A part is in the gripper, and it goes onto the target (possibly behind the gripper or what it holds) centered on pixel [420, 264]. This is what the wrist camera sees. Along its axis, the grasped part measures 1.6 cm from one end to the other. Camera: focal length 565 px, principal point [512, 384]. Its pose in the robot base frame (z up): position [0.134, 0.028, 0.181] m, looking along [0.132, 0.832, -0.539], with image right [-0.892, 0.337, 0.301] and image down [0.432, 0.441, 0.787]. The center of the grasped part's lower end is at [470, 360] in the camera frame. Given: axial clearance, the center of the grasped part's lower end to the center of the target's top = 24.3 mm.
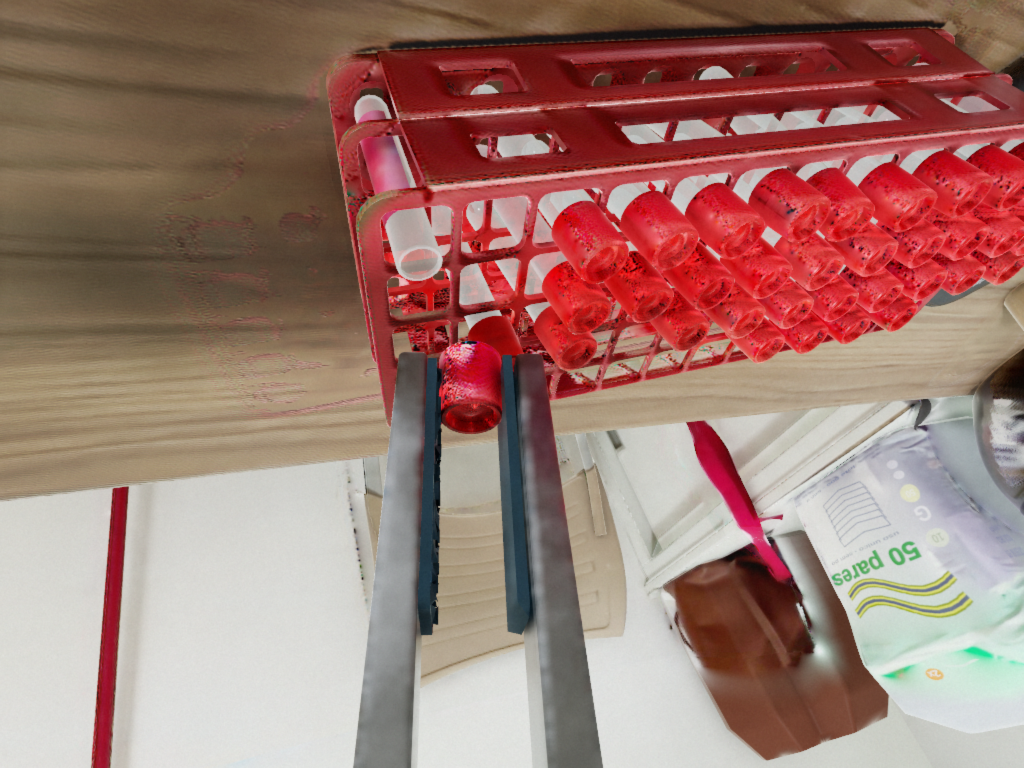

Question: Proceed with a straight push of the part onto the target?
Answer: Not yet. Swing the part's tail end 14° right and 4° away from the camera, pivoting on its leading end. Shift the part 4.2 mm left and 10.5 mm toward the camera. Then guide it straight on.

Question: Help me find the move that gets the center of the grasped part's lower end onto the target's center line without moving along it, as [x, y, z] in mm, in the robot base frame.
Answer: [1.5, -11.2, 0.0]

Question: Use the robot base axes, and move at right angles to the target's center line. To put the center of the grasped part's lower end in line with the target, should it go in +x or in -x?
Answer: +x

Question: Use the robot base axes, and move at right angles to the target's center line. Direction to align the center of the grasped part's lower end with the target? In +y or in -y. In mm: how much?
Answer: 11.2 mm -y

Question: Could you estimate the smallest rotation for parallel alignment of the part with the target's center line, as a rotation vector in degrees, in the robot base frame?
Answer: [-7, -12, 0]

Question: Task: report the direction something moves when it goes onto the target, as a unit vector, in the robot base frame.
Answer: [0.00, 0.00, -1.00]
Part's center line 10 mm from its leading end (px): [470, 394]
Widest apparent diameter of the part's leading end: 61 px
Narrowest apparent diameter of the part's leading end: 39 px
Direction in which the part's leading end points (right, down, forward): [-0.06, -0.80, 0.60]
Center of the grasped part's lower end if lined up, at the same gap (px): [443, 339]
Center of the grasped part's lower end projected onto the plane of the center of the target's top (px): [445, 288]
